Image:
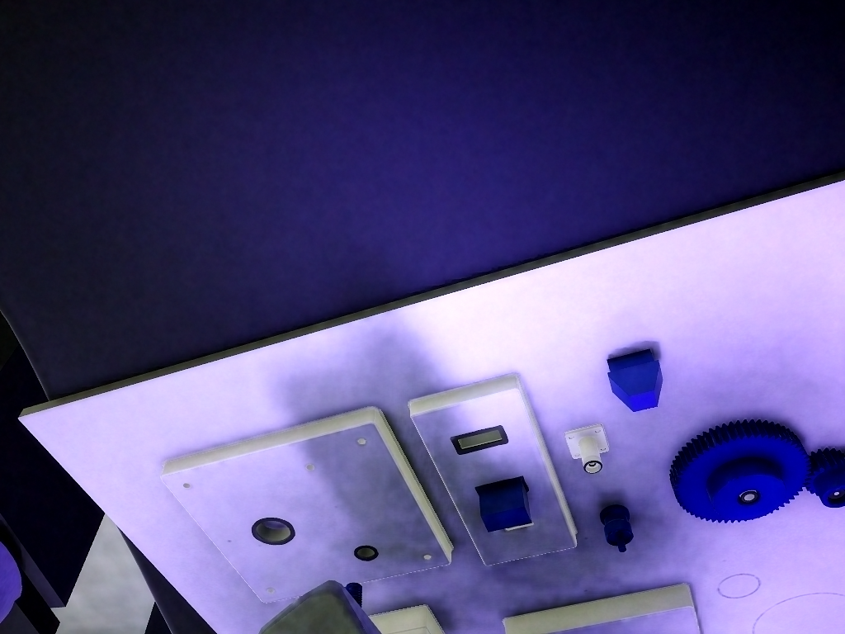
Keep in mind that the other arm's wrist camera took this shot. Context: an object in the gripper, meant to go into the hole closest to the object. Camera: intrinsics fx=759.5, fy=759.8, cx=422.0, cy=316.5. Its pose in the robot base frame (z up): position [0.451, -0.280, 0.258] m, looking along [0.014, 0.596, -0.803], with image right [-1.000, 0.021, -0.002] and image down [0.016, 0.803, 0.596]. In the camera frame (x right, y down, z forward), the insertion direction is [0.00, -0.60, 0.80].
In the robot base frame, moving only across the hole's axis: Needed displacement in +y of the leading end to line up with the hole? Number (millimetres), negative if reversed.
-2
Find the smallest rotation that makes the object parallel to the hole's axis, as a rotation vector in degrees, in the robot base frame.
[4, 1, 0]
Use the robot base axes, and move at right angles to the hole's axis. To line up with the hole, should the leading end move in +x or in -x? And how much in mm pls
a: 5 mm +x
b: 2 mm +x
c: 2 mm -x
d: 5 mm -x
d
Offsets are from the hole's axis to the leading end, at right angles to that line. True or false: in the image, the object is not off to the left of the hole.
False
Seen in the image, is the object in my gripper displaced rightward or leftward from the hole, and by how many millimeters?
Leftward, 5 mm
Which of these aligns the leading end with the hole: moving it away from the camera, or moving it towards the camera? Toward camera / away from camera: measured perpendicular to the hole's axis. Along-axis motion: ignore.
towards
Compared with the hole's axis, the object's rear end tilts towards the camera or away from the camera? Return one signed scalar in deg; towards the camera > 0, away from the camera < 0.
-4.1
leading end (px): (354, 586)
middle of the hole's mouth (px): (366, 553)
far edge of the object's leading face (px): (353, 590)
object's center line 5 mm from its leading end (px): (353, 595)
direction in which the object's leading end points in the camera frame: [-0.03, -0.65, 0.76]
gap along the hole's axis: 18 mm
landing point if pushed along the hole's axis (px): (356, 555)
